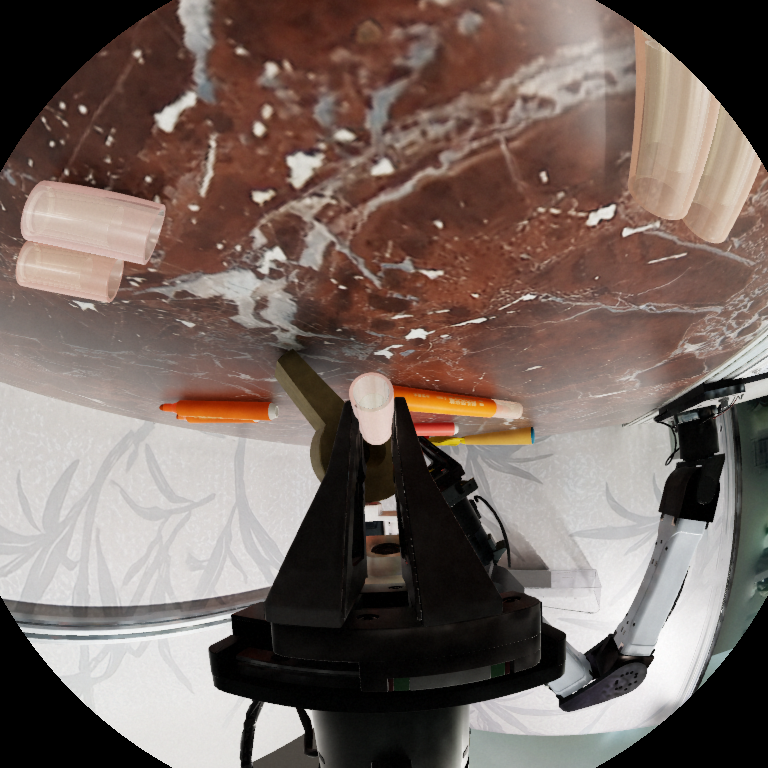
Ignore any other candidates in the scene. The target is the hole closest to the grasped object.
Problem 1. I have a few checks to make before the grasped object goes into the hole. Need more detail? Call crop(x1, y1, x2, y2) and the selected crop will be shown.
crop(350, 360, 490, 500)
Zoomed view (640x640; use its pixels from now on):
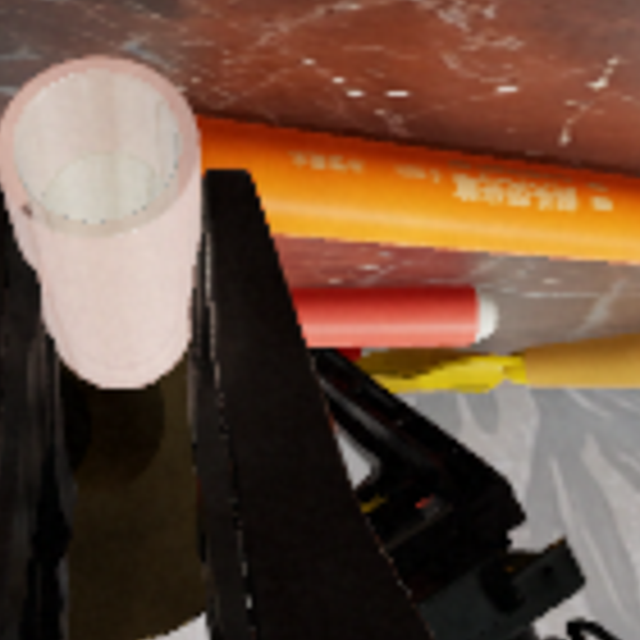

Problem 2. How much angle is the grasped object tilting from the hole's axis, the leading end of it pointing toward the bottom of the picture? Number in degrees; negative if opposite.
18

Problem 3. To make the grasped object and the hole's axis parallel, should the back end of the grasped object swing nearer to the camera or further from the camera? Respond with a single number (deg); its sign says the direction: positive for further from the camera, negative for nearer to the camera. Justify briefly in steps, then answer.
Leading end at (121, 315)
30 mm back along its center line: (101, 179)
If it were straight, that would be at (271, 264)
The difference has a component of 123.7 px nearer to the camera
At about 12.2 px/mm, that's 123.7 / 12.2 = 10.1 mm
Its back end leans asin(10.1 / 30) = 20° that way, so its leading end points further from the camera
Answer: 20

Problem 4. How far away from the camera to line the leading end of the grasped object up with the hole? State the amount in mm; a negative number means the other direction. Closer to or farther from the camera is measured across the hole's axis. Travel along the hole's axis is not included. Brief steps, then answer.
Leading end at (121, 315), hole at (94, 416)
Gap along the axis ≈ 9.3 mm
Pushed straight in, it lands at (86, 327)
Its miss has a component of 14.6 px further from the camera
Scale that way ≈ 9.42 px/mm
Offset = 14.6 / 9.42 = 1.5 mm
Answer: -1.5
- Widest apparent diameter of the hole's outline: 153 px
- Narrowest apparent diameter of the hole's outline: 143 px
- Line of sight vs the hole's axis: 21°
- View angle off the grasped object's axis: 20°
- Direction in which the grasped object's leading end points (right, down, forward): [0.03, 0.47, 0.88]
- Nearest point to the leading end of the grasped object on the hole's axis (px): (129, 411)
